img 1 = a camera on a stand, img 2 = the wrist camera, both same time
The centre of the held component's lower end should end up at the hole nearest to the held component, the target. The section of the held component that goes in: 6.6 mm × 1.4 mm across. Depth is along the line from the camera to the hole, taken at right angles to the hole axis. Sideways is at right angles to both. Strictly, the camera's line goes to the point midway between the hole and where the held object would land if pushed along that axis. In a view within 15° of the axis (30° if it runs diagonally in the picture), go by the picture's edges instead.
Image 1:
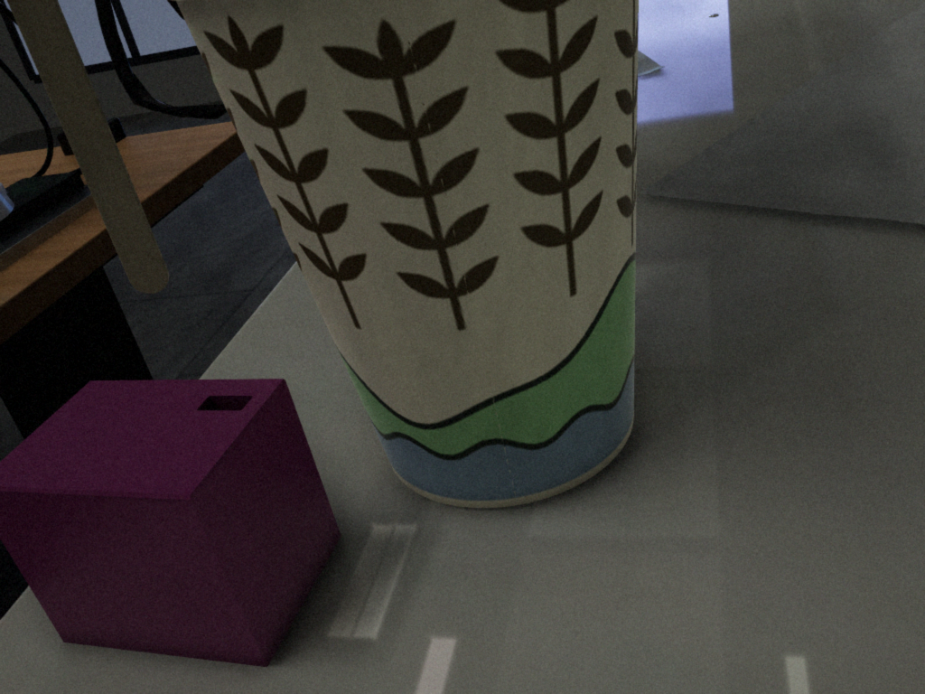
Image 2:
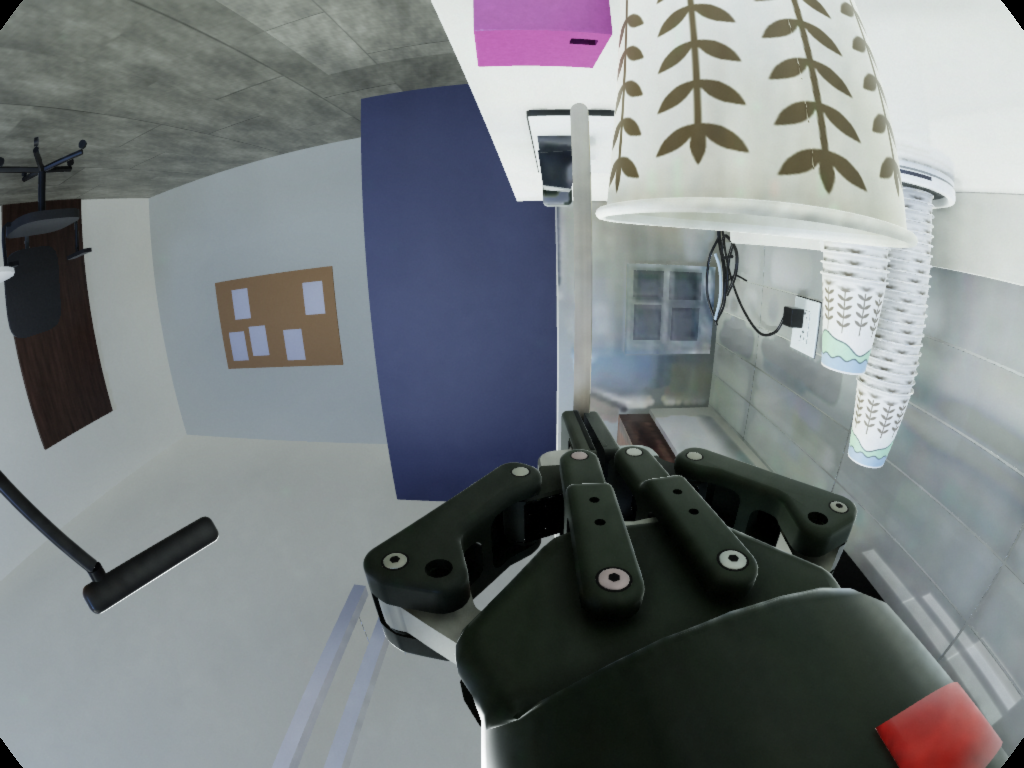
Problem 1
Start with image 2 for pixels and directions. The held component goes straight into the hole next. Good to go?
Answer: No. Roll the held component 26° clockwise, as seen from its tail end. Move the held component 3.2 mm to the right and 1.9 mm toward the viewer. Then guide it straight in.

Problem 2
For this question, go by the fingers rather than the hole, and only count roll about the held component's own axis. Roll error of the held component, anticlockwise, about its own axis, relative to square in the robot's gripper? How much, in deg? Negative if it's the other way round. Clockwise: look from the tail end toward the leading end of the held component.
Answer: +26

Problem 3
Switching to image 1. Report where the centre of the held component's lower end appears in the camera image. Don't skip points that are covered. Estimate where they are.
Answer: [155, 291]

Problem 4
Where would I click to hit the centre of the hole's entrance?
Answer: [224, 403]

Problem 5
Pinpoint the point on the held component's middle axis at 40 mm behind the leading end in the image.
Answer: [57, 61]

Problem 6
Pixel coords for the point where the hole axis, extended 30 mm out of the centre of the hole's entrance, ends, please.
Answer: [167, 261]

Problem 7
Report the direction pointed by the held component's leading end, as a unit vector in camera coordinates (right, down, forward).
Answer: [0.20, 0.85, 0.49]

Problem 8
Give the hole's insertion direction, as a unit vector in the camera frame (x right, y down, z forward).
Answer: [0.20, 0.85, 0.49]

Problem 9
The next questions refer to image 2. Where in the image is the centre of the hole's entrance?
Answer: [583, 41]

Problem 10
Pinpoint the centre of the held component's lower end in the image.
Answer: [578, 103]

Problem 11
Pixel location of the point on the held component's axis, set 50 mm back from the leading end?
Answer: [582, 234]

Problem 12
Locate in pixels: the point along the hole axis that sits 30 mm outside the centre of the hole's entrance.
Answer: [588, 112]

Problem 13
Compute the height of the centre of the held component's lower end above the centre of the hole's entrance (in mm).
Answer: 25.5 mm

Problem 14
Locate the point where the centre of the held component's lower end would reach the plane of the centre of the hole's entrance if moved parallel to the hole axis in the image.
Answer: [575, 44]

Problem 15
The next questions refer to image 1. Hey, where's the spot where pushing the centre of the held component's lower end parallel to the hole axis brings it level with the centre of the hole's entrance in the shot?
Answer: [205, 410]
